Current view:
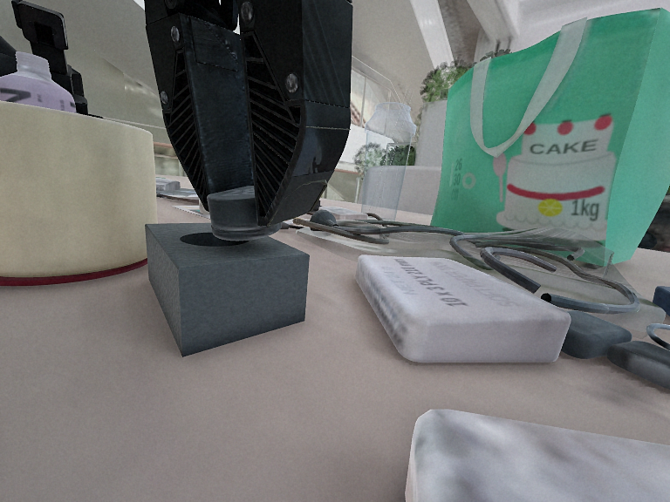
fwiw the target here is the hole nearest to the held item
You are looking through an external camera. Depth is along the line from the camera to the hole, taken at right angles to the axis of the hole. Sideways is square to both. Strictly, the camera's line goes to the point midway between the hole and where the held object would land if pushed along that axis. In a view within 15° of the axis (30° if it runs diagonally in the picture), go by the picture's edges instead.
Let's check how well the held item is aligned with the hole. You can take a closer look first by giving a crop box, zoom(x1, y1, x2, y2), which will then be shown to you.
zoom(140, 100, 400, 360)
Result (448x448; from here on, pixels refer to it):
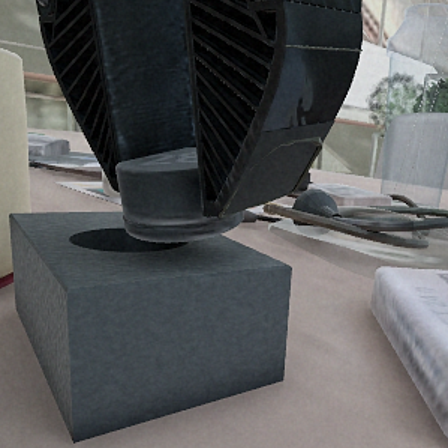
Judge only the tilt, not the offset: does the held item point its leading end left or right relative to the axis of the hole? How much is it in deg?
Right, 9 degrees
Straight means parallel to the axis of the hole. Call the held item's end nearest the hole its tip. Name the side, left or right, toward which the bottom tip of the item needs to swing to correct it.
left
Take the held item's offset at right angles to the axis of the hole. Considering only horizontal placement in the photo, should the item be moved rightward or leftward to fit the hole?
It should be moved leftward.
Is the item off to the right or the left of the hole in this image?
The right
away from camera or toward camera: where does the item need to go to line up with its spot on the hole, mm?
away from camera, 16.0 mm
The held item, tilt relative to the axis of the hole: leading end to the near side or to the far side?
Far side
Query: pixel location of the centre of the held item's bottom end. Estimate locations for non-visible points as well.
(186, 221)
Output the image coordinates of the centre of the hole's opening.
(132, 238)
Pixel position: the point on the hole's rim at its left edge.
(69, 237)
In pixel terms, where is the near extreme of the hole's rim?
(128, 252)
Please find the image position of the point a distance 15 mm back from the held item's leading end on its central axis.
(178, 166)
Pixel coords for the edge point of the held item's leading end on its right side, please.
(243, 215)
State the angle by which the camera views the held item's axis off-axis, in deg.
71 degrees
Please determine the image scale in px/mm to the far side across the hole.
0.8
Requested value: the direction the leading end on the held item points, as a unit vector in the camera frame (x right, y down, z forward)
[0.01, 0.91, 0.42]
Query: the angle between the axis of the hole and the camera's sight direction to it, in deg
77 degrees
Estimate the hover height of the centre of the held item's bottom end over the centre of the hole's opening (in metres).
0.0085 m
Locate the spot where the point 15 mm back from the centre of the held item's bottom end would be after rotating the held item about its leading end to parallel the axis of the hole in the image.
(187, 165)
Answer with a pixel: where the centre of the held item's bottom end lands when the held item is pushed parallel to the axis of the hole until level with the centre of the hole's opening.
(186, 252)
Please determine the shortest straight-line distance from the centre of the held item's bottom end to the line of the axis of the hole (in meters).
0.0216 m
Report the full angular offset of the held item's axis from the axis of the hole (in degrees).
12 degrees
